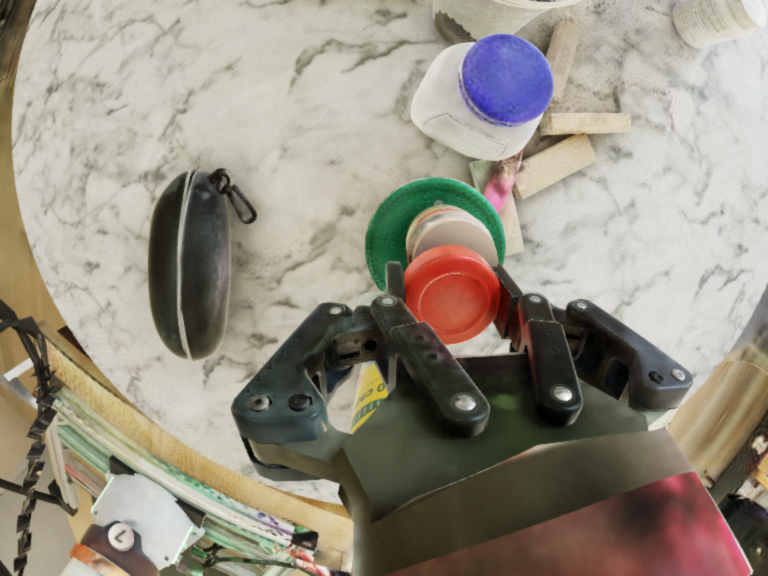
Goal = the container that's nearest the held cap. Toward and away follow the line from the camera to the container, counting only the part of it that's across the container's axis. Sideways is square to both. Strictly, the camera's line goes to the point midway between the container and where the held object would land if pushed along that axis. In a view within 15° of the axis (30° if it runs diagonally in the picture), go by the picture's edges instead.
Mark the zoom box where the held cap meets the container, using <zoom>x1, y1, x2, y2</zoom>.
<zoom>370, 120, 620, 370</zoom>
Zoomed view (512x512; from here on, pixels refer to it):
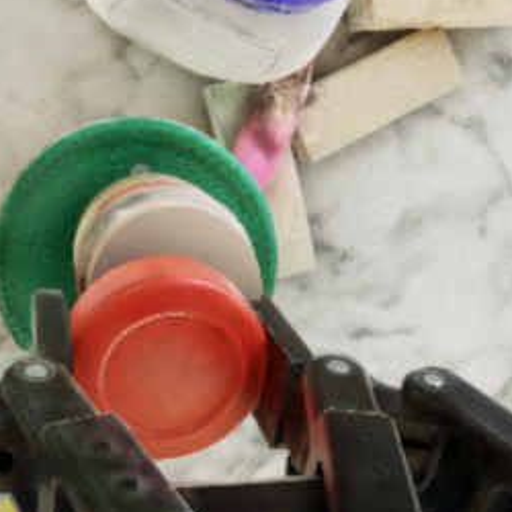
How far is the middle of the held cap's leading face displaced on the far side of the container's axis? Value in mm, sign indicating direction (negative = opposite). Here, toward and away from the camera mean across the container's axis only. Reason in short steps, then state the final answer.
Leading end at (158, 348), container at (177, 293)
Gap along the axis ≈ 4.1 mm
Pushed straight on, it lands at (156, 342)
Its miss has a component of 33.9 px away from the camera
Scale that way ≈ 4.21 px/mm
Offset = 33.9 / 4.21 = 8.1 mm
Answer: 8.1
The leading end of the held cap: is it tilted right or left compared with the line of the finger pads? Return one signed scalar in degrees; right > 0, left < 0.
1
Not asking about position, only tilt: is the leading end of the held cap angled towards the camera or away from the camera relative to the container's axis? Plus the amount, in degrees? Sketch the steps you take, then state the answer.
If it were straight, the held cap would be seen about 20° from end-on
It's seen about 29° from end-on
Its back end leans 29 - 20 = 9° away from the camera, so its leading end points towards the camera
Answer: Towards, 9 degrees
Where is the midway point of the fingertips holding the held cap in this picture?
(146, 323)
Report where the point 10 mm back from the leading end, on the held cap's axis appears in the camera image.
(166, 369)
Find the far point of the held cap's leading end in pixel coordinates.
(195, 419)
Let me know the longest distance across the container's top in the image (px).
175 px
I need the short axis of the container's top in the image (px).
166 px
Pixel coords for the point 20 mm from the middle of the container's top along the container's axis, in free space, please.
(192, 318)
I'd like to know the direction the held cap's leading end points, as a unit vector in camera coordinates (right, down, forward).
[-0.01, -0.45, 0.89]
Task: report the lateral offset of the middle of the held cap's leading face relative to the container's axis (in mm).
12.3 mm
